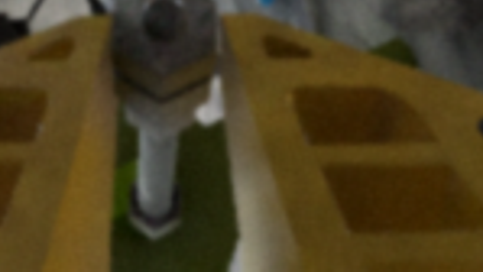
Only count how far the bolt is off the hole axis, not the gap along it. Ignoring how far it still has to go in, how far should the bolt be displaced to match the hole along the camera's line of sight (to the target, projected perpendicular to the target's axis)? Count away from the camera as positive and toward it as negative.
+3.2 mm
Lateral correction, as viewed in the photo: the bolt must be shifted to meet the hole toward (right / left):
Left
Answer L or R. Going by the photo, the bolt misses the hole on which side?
R
